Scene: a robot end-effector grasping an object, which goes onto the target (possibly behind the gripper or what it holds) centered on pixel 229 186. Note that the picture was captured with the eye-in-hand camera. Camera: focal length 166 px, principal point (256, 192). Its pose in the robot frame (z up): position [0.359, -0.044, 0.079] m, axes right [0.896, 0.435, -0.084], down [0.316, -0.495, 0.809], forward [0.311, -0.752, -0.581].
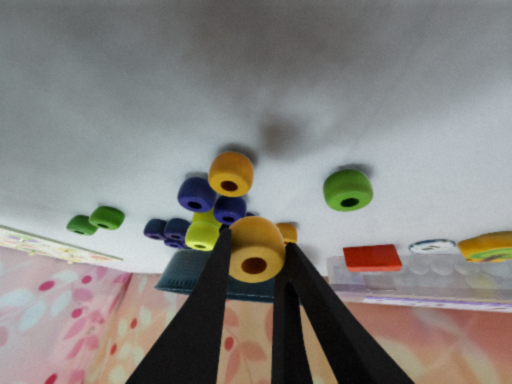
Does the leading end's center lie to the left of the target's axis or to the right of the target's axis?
Right
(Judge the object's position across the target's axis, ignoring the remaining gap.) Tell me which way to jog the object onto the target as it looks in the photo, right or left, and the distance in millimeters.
Left, 17.3 millimeters
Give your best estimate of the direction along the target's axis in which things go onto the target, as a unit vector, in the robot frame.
[0.00, 0.00, -1.00]
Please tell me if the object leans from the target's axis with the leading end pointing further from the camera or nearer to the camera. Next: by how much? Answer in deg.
Further, 26°
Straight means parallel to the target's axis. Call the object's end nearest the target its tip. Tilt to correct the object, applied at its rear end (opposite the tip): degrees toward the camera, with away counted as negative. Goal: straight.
-26°
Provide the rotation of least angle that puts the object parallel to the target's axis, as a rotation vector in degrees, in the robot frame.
[26, 4, 0]
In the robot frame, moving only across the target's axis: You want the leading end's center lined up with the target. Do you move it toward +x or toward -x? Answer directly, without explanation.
-x
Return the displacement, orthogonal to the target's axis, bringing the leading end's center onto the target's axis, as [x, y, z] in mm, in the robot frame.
[-16.1, -6.5, 0.0]
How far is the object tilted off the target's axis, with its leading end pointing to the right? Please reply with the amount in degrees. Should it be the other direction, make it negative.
-3
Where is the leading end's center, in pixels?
(252, 234)
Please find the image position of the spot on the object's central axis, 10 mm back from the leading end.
(253, 249)
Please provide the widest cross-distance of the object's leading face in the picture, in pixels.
50 px
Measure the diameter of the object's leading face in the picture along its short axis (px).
37 px
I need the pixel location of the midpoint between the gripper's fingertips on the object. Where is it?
(255, 243)
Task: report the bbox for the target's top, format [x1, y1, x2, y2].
[208, 172, 249, 197]
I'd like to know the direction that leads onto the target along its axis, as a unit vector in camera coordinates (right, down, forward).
[0.08, -0.81, 0.58]
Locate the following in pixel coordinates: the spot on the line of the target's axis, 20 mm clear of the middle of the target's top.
(222, 215)
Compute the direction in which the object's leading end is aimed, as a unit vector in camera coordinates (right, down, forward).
[-0.05, -0.49, 0.87]
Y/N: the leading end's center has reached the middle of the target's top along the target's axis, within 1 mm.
No
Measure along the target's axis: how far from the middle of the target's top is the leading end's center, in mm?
28.7 mm
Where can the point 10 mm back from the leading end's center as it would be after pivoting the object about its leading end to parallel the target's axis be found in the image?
(250, 254)
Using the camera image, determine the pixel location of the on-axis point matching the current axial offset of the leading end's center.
(219, 230)
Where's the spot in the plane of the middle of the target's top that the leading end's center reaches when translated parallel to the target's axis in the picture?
(257, 189)
